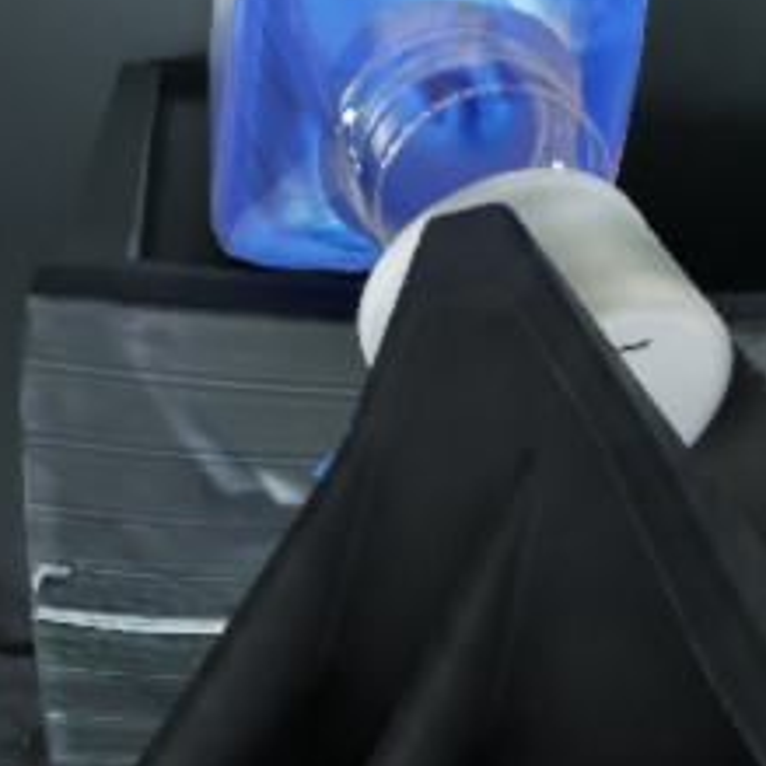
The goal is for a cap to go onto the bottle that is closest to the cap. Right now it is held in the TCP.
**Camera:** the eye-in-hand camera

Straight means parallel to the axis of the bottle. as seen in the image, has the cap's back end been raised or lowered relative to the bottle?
it's been lowered.

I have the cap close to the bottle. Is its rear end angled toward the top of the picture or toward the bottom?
Bottom

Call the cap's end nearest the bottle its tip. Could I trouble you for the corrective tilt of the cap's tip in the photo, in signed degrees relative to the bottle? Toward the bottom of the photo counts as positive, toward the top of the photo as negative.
+13°

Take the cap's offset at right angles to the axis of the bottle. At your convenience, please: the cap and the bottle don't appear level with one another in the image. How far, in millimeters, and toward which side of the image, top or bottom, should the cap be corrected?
Toward the top, 11.7 mm

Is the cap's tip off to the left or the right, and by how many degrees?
The left, 6°
